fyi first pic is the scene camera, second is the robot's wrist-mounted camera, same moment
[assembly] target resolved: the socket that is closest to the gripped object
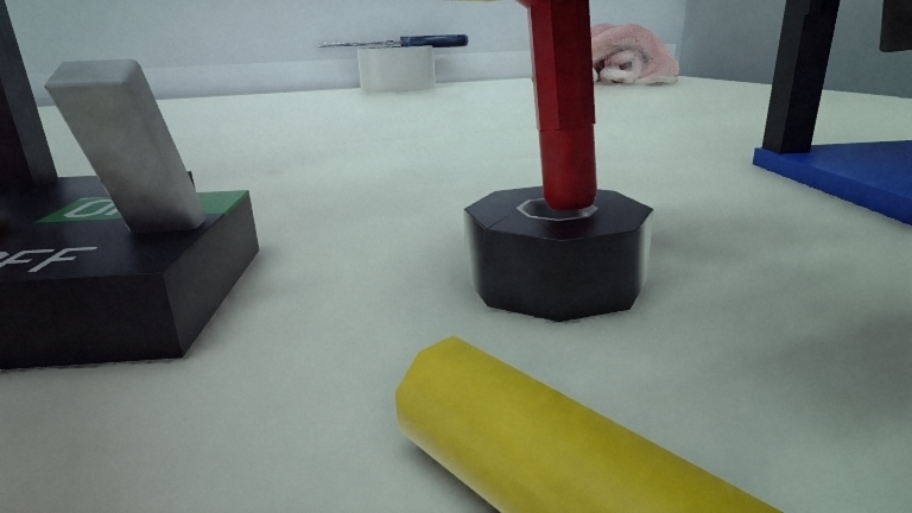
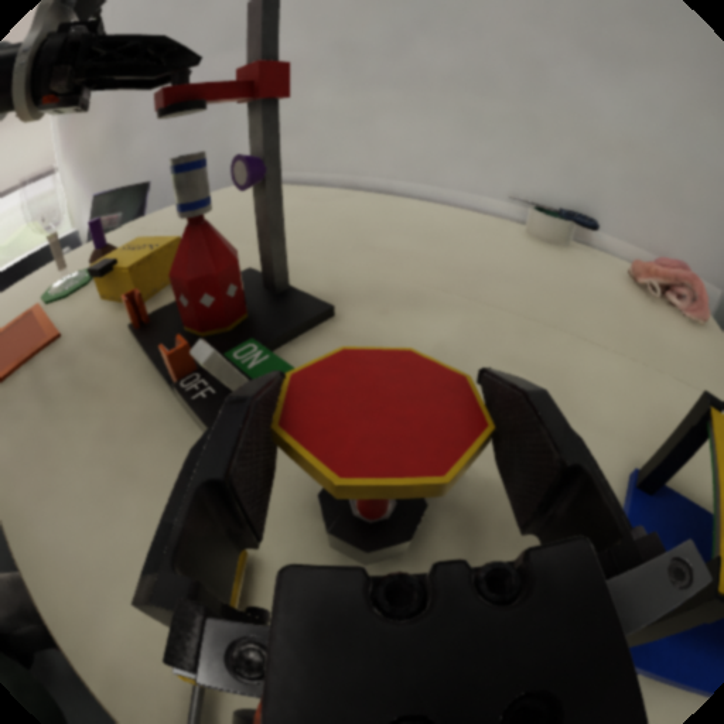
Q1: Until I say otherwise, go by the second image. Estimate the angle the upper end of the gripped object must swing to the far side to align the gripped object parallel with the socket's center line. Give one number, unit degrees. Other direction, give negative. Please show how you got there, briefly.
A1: If it were straight, the gripped object would be seen about 25° from end-on
It's seen about 33° from end-on
Its upper end leans 33 - 25 = 8° to the far side, so its lower end points to the near side
Answer: -8
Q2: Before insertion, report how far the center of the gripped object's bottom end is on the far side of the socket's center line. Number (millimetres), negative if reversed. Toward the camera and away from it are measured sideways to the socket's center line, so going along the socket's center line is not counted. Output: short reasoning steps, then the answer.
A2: The second image: lower end at [372, 509], socket at [372, 501]
The first image: lower end at [571, 205], socket at [556, 208]
Let g be the gap along the axis, d the offset away from the second image's camera, and s the offset to the right in the second image
s ≈ 0.1 mm
In the second image it looks -3.5 mm out along the axis: 0.44 g + 0.9 d = -3.5
In the first image it looks 0.6 mm out along the axis: 0.96 g + 0.2 d + 0.21 s = 0.6
Solving: g = 1.6 mm, d = -4.7 mm
Answer: -4.7
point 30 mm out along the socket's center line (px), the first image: [560, 84]
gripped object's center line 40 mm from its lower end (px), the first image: [559, 33]
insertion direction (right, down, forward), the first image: [0.03, 0.93, 0.37]
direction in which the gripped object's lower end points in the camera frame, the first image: [0.12, 0.96, 0.27]
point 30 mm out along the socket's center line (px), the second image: [377, 464]
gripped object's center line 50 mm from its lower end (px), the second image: [381, 421]
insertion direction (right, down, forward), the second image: [-0.03, 0.77, 0.64]
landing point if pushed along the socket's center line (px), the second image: [371, 510]
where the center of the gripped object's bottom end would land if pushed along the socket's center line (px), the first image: [570, 211]
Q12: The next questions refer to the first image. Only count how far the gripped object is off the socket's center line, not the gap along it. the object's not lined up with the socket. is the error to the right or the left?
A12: to the right
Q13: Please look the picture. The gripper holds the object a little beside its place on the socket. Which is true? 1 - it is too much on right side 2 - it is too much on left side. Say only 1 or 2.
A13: 1
